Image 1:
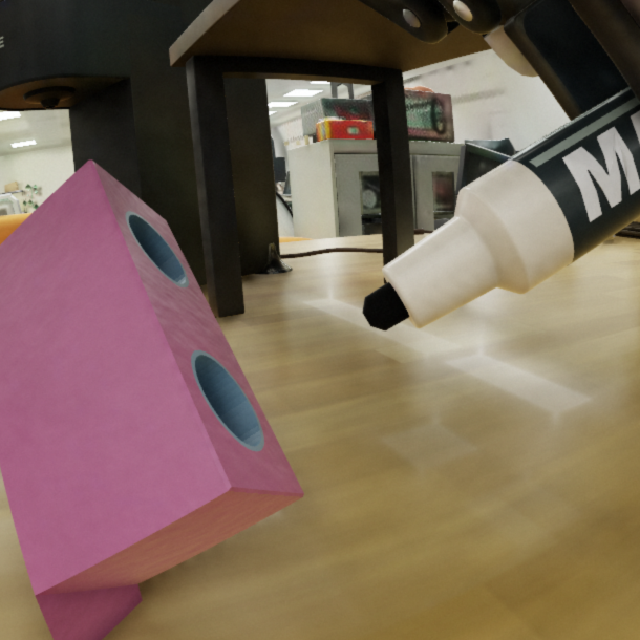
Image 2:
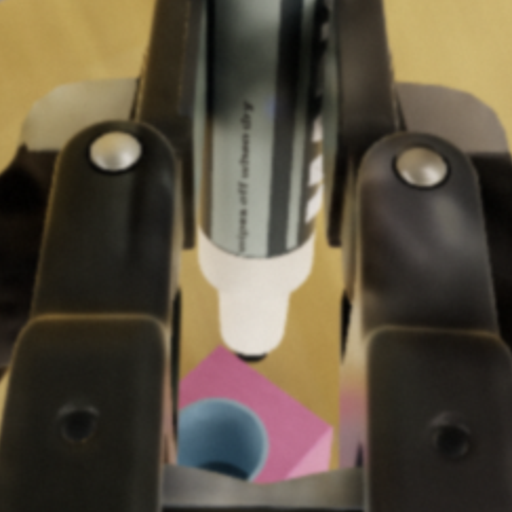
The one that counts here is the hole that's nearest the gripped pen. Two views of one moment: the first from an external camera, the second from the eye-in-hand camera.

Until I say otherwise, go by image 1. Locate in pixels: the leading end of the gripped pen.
(366,319)
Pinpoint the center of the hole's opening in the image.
(229,399)
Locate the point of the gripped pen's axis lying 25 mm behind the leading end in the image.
(505,233)
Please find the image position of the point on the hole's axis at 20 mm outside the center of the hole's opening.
(328,332)
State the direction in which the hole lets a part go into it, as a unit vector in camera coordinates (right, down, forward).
[-0.79, 0.55, 0.26]
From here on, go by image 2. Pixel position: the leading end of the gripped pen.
(251,355)
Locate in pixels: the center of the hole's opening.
(215,444)
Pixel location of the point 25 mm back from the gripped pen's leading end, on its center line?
(256,246)
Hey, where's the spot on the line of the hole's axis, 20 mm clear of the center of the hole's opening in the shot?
(215,376)
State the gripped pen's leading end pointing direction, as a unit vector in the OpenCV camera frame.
[-0.05, 0.85, 0.53]
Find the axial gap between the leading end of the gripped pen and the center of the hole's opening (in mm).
26
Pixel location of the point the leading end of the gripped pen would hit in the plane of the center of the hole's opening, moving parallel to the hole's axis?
(247,445)
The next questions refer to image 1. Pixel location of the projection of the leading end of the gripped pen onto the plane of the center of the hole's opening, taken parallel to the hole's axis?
(224,414)
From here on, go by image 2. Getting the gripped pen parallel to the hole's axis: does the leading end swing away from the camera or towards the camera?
away
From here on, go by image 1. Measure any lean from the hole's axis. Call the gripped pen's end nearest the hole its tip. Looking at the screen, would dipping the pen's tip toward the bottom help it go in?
Yes
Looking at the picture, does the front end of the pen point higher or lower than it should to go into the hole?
higher
